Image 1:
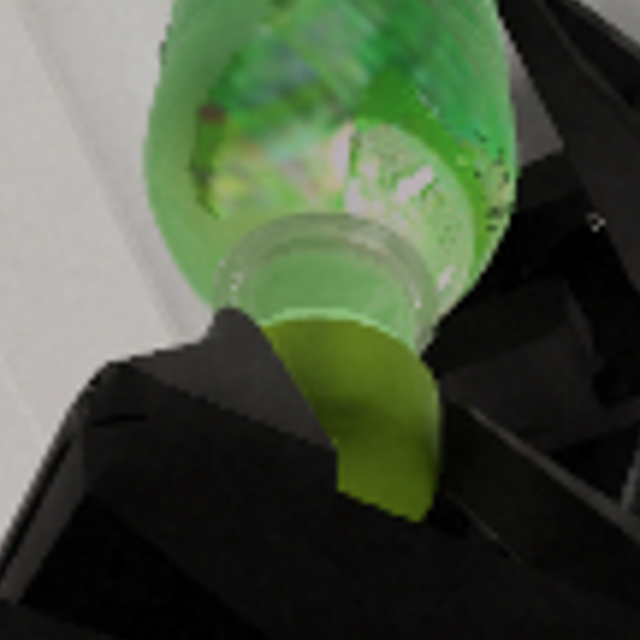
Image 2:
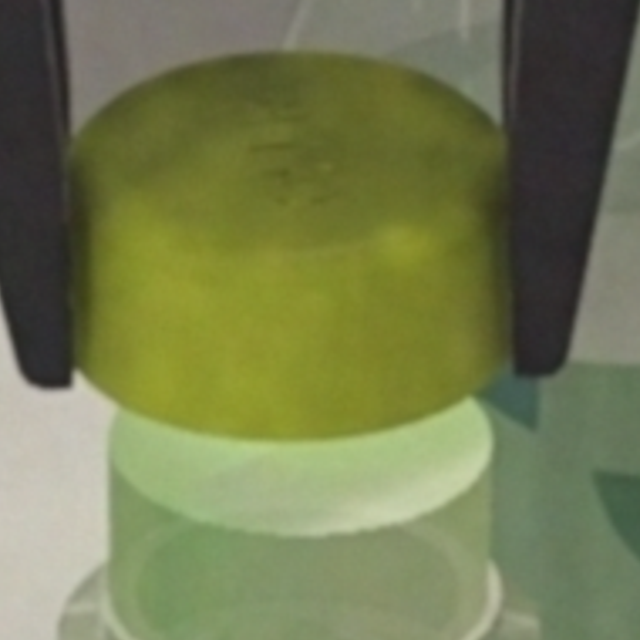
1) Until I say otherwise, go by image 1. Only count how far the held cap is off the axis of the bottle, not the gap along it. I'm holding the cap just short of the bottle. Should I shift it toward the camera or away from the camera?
I should shift it away from the camera.
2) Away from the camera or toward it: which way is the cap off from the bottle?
toward
